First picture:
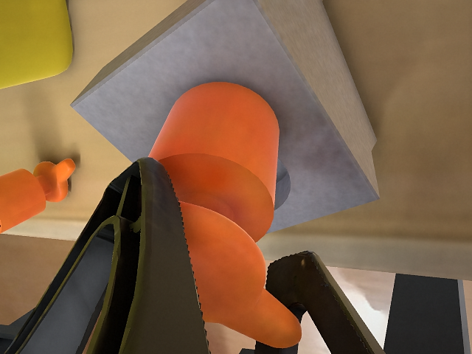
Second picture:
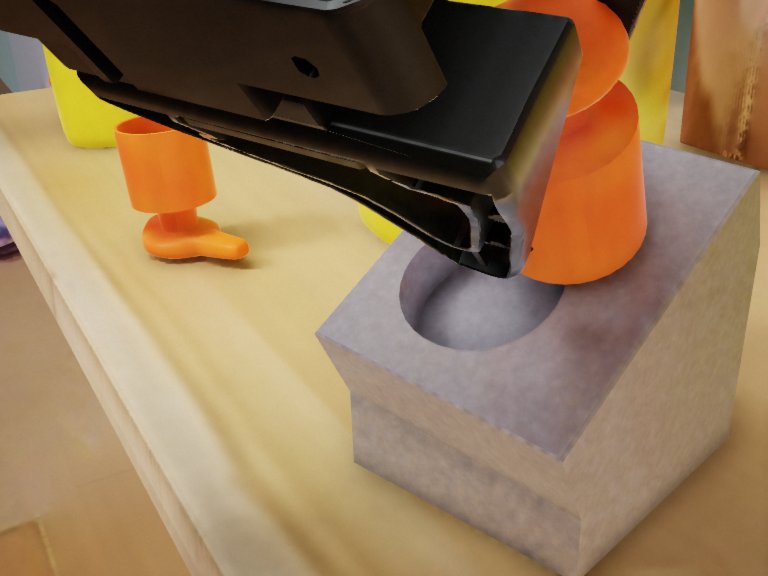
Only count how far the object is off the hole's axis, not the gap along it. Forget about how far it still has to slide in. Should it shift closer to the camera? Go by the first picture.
No
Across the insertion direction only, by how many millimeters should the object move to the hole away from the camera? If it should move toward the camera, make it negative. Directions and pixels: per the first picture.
+21.5 mm
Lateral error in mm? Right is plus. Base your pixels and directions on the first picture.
-7.7 mm
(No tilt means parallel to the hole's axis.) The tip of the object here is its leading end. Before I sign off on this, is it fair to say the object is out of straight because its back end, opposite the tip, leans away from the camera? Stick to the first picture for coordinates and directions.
No
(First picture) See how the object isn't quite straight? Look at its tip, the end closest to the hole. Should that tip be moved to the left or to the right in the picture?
Right
